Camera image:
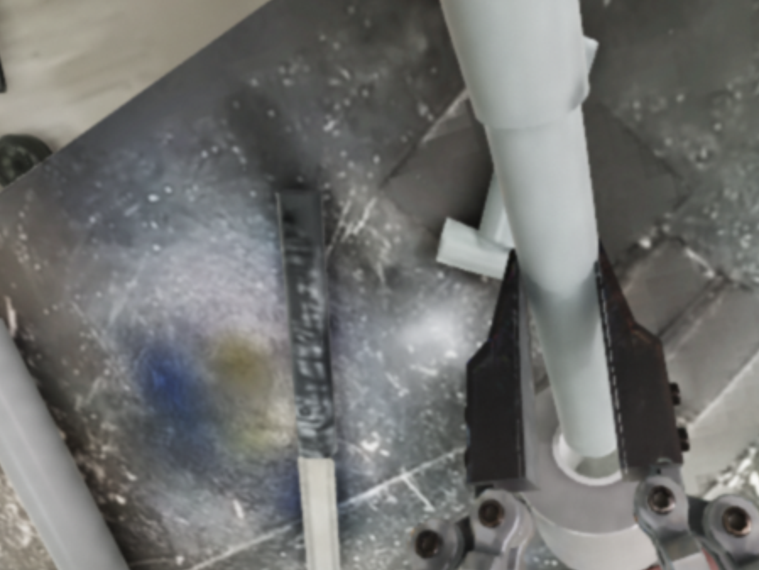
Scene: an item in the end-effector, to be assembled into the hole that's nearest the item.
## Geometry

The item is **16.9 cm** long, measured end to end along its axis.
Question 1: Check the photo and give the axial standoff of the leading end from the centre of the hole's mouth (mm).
11.7

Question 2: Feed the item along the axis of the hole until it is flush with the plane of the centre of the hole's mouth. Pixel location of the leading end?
[594, 447]

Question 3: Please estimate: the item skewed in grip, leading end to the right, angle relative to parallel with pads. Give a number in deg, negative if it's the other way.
0.5

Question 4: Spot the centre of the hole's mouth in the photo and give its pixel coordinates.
[594, 445]

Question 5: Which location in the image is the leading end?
[591, 432]

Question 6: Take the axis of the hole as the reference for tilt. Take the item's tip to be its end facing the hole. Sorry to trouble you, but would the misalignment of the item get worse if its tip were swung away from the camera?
No

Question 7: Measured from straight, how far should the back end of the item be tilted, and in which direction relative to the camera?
4.7°, toward the camera

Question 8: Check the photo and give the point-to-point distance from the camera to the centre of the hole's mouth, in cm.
22.0 cm
